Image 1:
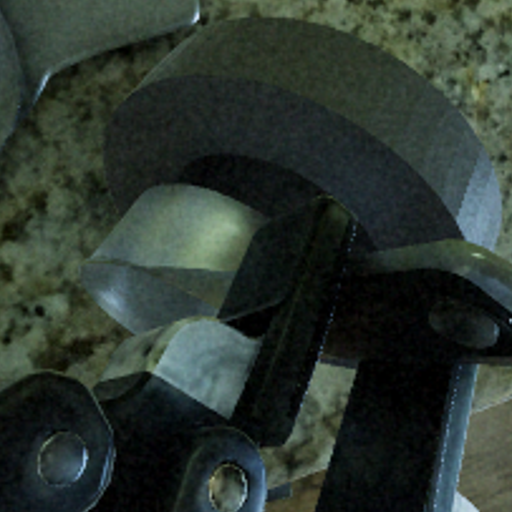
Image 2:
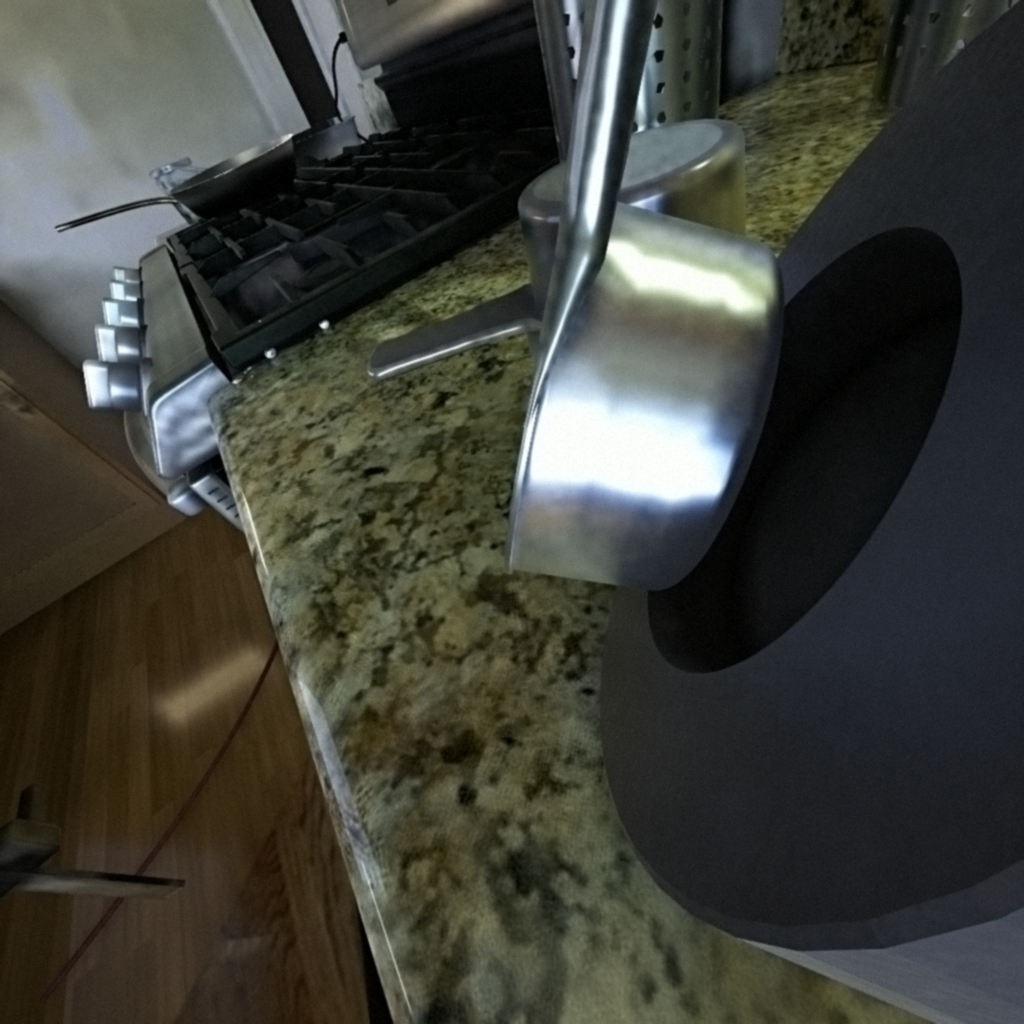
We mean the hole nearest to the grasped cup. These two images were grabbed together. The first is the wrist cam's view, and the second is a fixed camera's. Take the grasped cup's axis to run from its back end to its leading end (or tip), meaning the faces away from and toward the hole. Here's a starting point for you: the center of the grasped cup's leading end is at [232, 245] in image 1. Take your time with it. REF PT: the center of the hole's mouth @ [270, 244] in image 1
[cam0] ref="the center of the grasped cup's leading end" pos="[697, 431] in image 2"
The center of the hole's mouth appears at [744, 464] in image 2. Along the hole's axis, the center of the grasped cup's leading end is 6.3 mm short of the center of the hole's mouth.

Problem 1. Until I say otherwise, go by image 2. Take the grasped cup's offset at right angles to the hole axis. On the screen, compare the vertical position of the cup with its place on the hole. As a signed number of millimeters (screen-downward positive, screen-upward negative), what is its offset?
-2.1 mm
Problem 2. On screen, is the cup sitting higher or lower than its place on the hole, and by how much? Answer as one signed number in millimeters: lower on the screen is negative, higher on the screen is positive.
+2.1 mm
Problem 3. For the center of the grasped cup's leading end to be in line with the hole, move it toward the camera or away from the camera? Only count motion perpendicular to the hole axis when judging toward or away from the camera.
Toward
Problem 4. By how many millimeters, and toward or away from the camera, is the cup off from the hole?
8.2 mm away from the camera.
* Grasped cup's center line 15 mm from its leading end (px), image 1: [205, 294]
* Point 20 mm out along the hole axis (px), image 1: [235, 302]
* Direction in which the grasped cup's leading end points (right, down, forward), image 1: [0.42, -0.73, 0.53]
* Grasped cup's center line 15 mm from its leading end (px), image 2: [607, 413]
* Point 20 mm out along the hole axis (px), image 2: [618, 415]
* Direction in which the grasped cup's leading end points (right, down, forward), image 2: [0.97, 0.22, -0.07]
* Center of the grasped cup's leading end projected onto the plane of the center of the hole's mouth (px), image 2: [733, 445]
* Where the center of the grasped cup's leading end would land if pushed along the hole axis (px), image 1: [243, 228]
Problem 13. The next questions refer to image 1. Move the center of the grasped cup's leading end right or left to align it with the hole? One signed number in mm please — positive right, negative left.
8.4
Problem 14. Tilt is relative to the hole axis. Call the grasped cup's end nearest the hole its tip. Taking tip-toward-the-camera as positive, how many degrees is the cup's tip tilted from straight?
9 degrees
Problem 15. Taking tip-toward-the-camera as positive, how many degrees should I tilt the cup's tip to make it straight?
-9 degrees
